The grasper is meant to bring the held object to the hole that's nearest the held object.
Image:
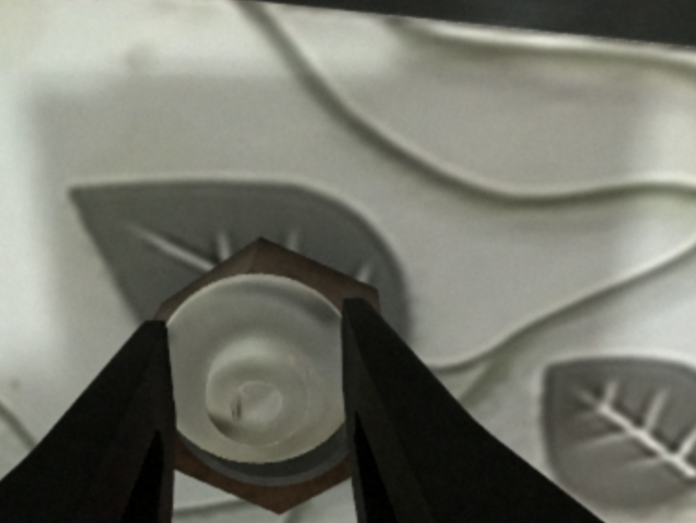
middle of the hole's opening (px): [265, 402]
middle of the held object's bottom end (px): [257, 364]
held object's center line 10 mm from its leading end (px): [256, 400]
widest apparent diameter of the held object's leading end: 199 px
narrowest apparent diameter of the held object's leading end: 177 px
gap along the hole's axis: 11.8 mm
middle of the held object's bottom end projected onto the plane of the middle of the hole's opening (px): [265, 328]
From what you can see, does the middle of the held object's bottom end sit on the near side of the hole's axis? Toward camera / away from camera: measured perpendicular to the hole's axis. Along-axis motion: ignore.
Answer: yes
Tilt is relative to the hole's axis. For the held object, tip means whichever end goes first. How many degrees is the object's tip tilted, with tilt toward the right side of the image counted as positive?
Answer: -6°
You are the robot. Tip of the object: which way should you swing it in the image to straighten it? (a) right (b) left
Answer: a
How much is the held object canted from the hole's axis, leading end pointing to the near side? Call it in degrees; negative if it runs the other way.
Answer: -1
